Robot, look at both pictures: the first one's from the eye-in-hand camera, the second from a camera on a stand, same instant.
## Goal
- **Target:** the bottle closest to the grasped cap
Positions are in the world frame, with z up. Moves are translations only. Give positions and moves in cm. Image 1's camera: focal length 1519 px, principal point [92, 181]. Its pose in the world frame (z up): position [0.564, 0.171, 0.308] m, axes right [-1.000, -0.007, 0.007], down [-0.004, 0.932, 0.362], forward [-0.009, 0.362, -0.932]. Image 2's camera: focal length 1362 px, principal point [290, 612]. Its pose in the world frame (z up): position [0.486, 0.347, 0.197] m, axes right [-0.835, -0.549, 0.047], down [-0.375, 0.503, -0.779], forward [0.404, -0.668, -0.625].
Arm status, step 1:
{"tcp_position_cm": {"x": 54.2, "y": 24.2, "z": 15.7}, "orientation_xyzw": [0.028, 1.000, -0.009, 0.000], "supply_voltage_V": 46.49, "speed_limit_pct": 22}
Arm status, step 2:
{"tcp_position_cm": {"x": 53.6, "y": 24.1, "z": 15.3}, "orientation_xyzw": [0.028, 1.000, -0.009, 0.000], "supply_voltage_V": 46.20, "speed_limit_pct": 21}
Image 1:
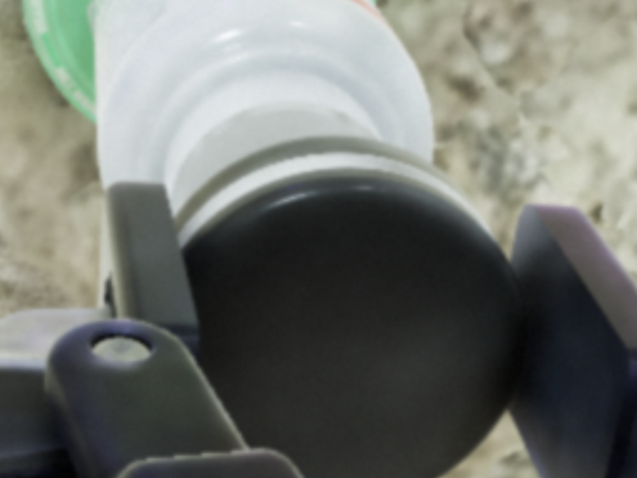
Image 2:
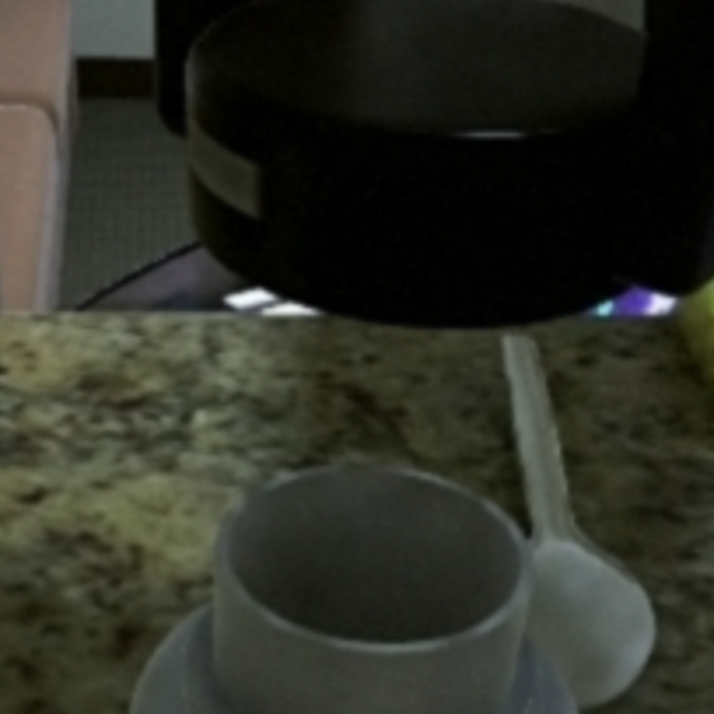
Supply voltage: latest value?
46.20 V

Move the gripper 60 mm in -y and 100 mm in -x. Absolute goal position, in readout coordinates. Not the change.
{"x": 43.6, "y": 18.1, "z": 15.3}

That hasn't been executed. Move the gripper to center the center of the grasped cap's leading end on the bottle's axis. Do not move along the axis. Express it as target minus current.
{"x": 0.0, "y": 0.3, "z": 0.0}
